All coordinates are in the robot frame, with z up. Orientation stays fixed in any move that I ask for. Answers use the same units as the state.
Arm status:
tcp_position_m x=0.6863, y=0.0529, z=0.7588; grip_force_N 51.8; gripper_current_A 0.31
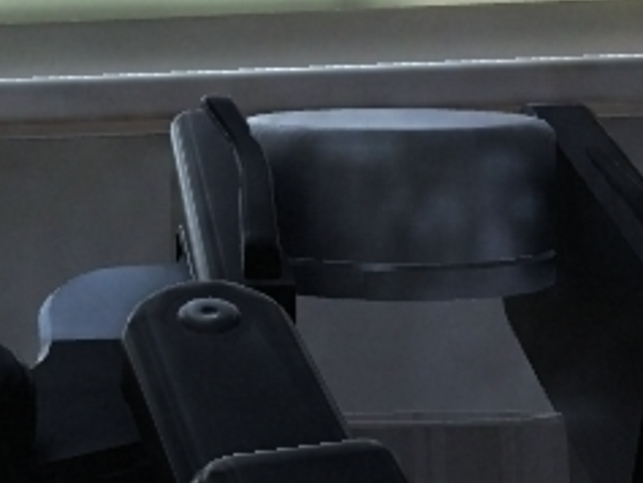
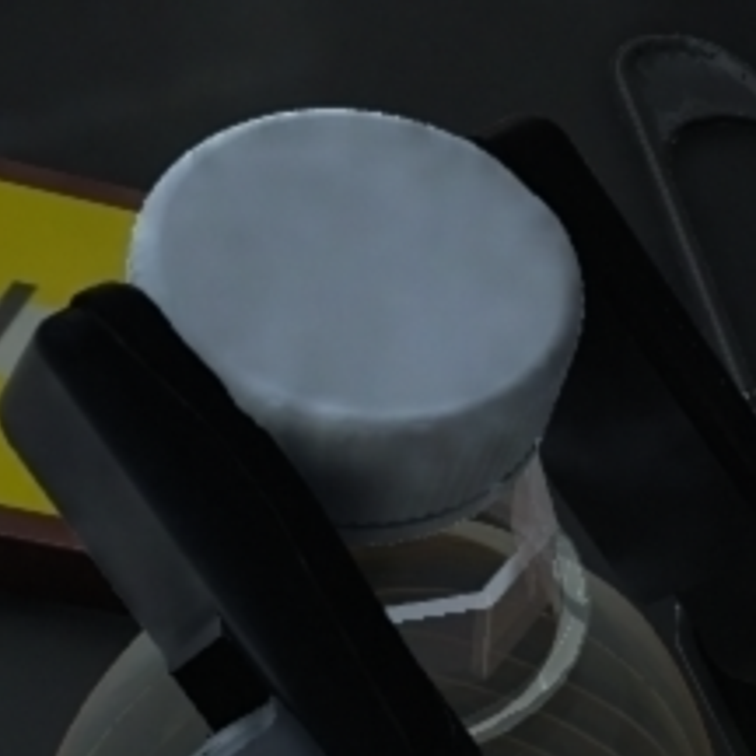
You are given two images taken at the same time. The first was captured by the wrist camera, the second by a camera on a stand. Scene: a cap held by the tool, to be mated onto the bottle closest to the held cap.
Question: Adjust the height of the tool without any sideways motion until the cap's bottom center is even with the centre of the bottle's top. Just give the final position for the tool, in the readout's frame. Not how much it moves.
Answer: x=0.6863, y=0.0529, z=0.7467

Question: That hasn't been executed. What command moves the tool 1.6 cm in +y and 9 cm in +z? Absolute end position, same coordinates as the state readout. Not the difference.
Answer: x=0.6863, y=0.0689, z=0.8488
